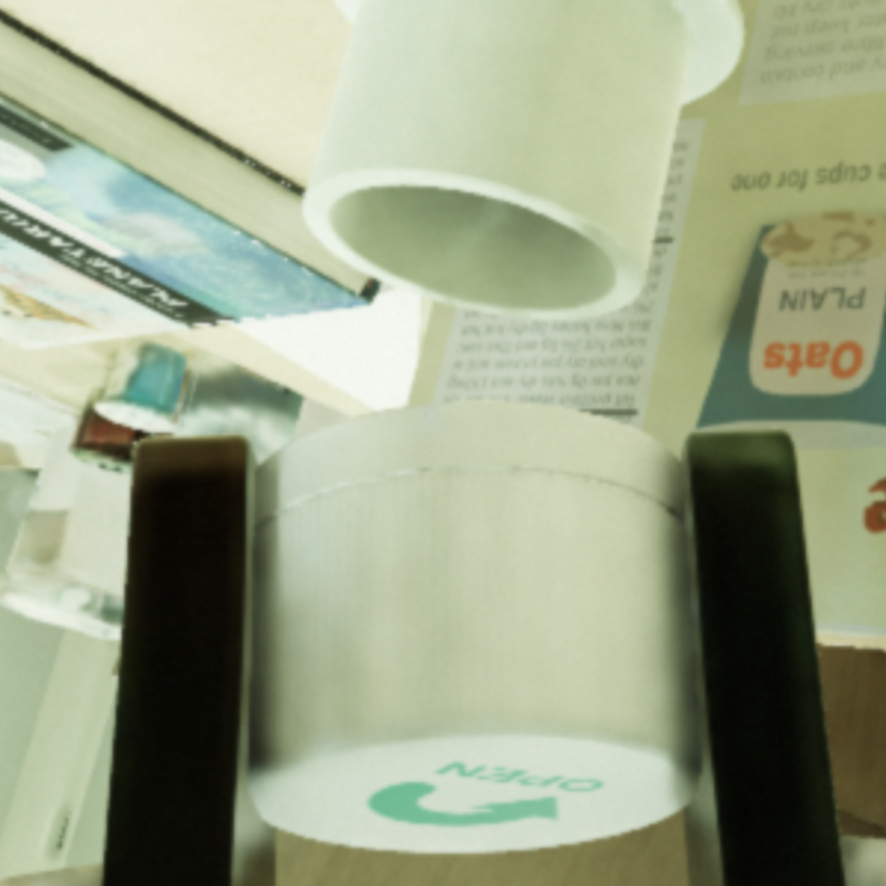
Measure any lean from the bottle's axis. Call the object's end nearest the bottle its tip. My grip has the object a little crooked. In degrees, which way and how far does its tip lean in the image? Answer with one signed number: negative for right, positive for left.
12.9°
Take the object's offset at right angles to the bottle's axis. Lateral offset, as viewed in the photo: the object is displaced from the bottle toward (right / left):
Right
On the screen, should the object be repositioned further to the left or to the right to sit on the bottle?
It should be repositioned further to the left.
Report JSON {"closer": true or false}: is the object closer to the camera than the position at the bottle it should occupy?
{"closer": false}
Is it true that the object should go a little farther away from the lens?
No
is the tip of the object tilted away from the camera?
yes
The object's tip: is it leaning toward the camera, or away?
away
